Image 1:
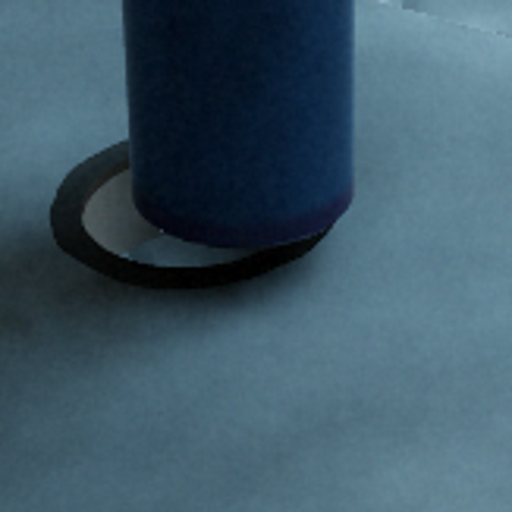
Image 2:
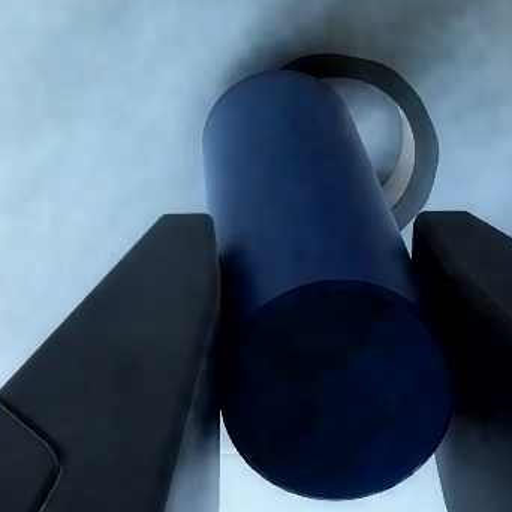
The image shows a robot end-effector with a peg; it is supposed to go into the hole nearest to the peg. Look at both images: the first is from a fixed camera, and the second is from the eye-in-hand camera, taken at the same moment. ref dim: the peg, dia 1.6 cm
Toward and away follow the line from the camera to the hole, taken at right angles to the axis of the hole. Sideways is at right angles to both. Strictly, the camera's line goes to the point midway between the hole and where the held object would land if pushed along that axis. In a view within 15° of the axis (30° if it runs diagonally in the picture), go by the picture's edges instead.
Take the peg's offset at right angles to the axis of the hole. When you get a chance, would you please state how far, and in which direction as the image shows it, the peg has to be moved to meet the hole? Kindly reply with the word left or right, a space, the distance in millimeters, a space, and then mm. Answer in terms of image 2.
right 5 mm

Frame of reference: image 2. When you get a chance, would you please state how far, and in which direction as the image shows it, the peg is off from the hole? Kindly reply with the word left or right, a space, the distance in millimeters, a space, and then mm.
left 5 mm

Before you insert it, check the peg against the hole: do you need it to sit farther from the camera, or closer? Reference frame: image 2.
Farther

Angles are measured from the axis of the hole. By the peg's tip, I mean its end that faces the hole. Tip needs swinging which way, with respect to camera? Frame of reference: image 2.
Away from the camera.

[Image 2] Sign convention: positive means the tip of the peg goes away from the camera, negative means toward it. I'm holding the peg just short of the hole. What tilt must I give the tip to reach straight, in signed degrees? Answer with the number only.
4

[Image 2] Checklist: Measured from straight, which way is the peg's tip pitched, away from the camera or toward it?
The tip is pitched 4° toward the camera.

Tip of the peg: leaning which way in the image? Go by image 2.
Right
